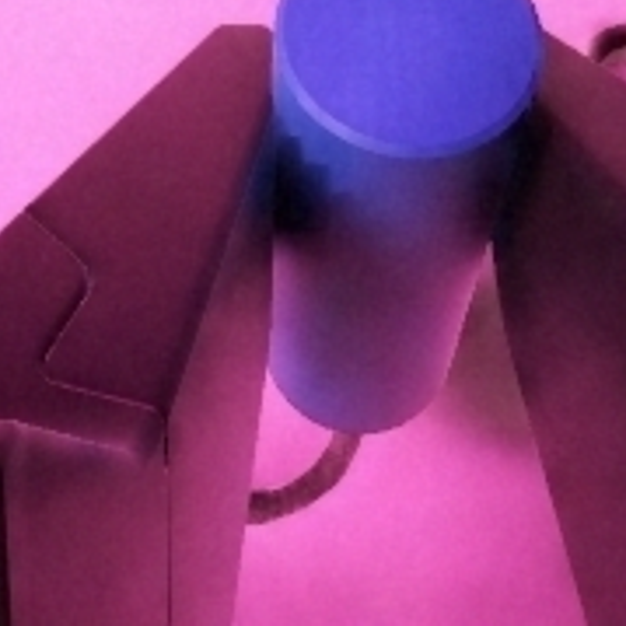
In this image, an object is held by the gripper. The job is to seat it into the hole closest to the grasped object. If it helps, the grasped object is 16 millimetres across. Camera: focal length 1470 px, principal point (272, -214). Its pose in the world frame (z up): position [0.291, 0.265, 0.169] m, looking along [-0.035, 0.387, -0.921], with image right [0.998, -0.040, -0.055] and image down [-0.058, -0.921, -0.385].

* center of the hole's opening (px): (251, 395)
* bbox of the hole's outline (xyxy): [163, 302, 339, 492]
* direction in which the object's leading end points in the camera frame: [-0.02, 0.65, 0.76]
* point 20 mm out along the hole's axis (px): (235, 394)
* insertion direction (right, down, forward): [0.06, 0.38, 0.92]
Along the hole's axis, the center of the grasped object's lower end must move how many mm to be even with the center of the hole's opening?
Unclear from nearly end-on: about 7 to 24 mm. A side view would help.
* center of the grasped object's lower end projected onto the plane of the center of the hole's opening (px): (357, 346)
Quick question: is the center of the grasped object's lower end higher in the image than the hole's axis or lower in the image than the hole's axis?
higher
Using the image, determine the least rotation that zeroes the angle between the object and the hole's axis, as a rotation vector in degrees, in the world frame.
[18, -5, 0]
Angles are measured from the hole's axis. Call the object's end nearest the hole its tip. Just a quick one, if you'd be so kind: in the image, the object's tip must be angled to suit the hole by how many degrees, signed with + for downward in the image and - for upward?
-18.1°
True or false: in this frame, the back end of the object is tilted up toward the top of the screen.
True
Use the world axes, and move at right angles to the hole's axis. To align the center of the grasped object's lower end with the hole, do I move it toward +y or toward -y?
-y
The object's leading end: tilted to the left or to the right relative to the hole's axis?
left
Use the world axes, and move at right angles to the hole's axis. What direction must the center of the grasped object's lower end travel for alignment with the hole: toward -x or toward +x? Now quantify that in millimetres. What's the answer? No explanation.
10.5 mm -x
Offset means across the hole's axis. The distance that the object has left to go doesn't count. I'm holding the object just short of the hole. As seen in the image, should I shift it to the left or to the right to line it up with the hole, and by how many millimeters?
To the left, 10.3 mm
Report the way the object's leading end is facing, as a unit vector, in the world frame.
[-0.09, -0.31, -0.95]
